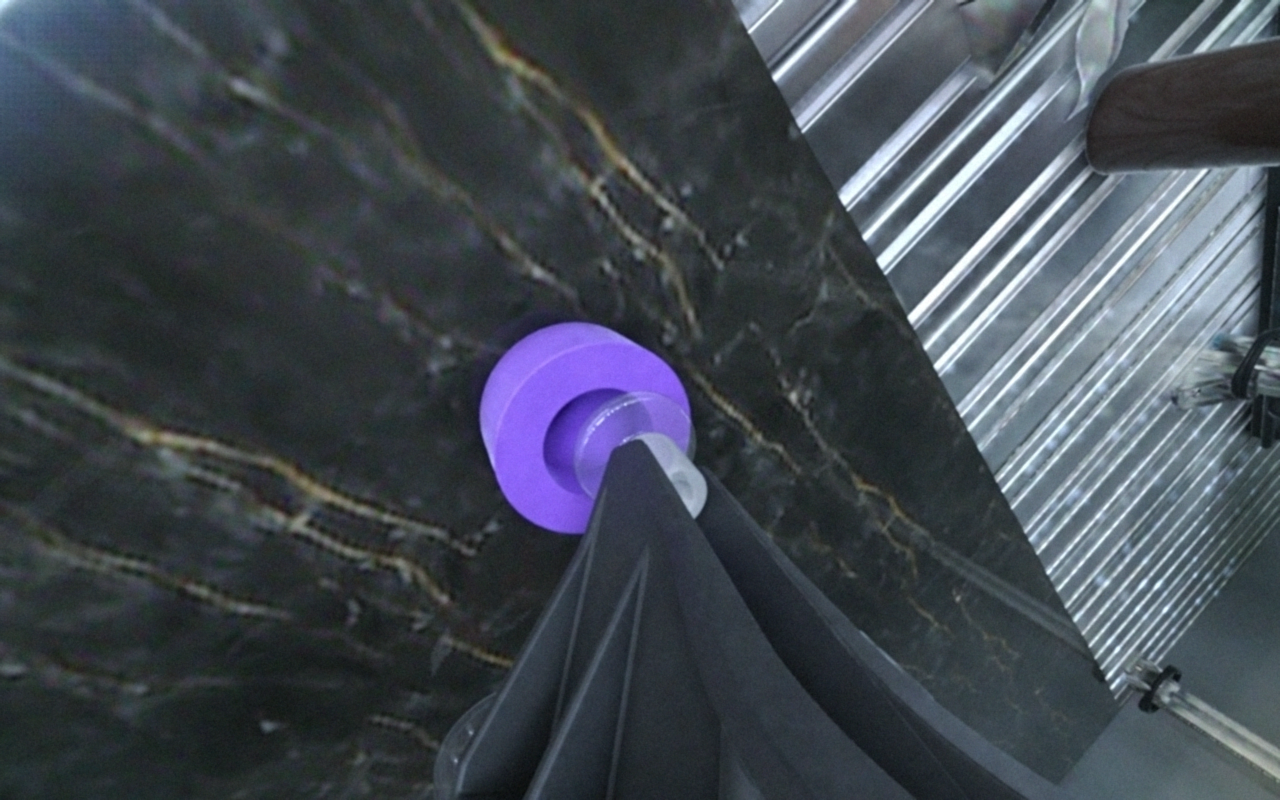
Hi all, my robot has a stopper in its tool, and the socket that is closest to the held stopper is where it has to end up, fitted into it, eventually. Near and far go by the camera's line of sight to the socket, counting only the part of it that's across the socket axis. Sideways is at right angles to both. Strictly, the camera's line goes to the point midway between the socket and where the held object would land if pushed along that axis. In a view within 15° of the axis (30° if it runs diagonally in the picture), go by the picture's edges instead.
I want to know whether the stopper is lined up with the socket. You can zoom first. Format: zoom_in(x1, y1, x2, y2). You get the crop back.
zoom_in(480, 290, 710, 520)
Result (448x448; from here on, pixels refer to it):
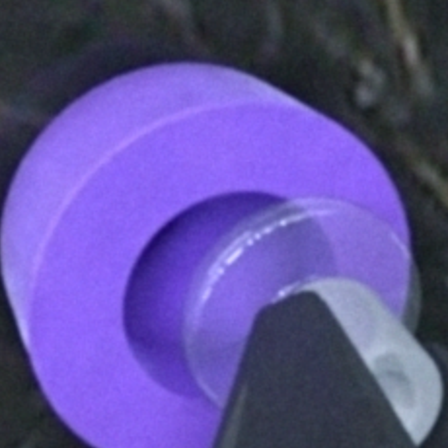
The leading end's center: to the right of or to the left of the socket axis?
right
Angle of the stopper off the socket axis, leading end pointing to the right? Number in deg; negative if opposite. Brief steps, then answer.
Leading end at (297, 307)
10 mm back along its center line: (320, 337)
If it were straight, that would be at (323, 335)
The difference has a component of 3.8 px to the left
At about 6.87 px/mm, that's 3.8 / 6.87 = 0.6 mm
Its back end leans asin(0.6 / 10) = 3° that way, so its leading end points to the right
Answer: 3
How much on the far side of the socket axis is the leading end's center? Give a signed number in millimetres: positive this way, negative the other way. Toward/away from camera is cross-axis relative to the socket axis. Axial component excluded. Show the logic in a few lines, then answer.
Leading end at (297, 307), socket at (234, 299)
Gap along the axis ≈ 16.7 mm
Pushed straight in, it lands at (258, 268)
Its miss has a component of 7.4 px nearer to the camera
Scale that way ≈ 5.04 px/mm
Offset = 7.4 / 5.04 = 1.5 mm
Answer: -1.5
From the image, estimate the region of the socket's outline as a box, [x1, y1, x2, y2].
[123, 190, 337, 400]
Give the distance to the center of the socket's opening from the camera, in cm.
16.6 cm
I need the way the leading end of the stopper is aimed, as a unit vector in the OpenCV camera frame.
[-0.36, -0.35, 0.86]
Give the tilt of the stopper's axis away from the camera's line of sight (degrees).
34
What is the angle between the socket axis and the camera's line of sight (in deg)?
31
